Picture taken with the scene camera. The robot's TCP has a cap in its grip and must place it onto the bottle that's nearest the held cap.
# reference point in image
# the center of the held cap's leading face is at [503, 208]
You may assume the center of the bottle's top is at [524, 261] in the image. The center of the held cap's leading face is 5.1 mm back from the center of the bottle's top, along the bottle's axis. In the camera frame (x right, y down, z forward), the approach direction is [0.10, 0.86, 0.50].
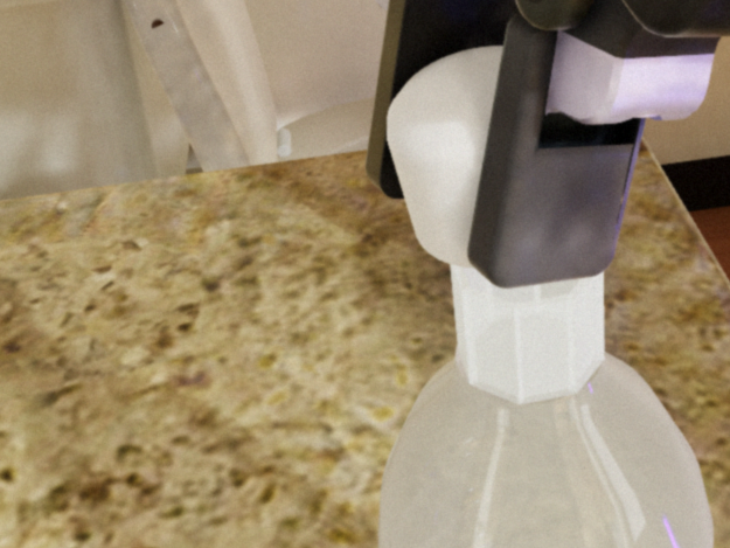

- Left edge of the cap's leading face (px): [413, 224]
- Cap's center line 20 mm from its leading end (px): [476, 101]
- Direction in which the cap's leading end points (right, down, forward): [0.25, 0.81, 0.54]
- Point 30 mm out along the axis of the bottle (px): [515, 84]
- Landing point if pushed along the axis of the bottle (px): [505, 235]
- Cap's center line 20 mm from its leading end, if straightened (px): [496, 93]
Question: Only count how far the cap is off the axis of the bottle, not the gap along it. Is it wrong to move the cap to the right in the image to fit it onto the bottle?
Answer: No
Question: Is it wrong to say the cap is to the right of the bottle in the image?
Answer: Yes
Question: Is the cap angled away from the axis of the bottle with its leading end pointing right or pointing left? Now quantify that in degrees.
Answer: Right, 8.8°
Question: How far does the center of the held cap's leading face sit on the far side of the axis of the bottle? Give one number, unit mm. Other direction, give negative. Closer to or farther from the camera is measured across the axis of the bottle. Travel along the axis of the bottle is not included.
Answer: 7.1
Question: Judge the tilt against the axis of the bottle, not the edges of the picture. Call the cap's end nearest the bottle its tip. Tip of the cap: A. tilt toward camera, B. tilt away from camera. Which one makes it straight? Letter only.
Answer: A
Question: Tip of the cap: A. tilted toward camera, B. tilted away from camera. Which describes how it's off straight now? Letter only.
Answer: B
